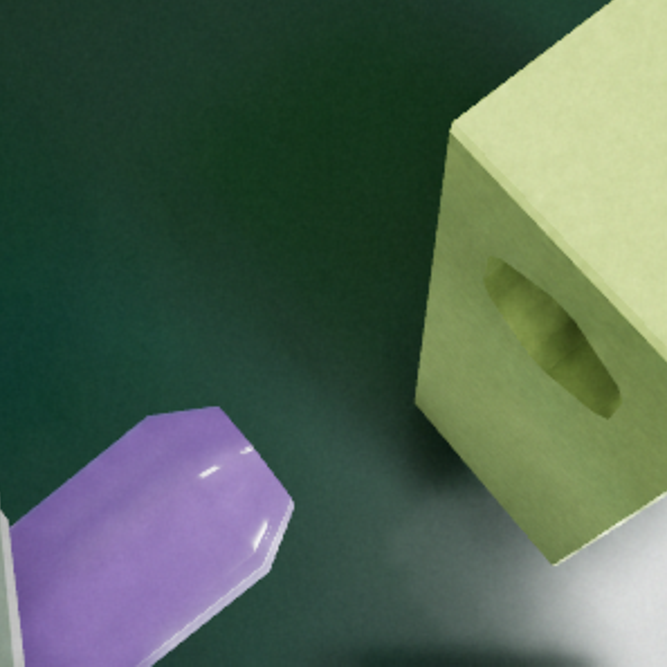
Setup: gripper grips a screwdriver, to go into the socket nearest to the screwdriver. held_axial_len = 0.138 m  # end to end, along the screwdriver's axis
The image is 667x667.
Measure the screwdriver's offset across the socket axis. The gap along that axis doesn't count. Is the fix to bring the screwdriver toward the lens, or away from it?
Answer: Away from the lens, 2.2 mm.
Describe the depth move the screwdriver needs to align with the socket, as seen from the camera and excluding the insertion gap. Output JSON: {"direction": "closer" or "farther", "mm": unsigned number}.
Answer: {"direction": "farther", "mm": 2.2}
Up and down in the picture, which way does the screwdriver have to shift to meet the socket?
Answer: Down
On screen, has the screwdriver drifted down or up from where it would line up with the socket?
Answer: Up
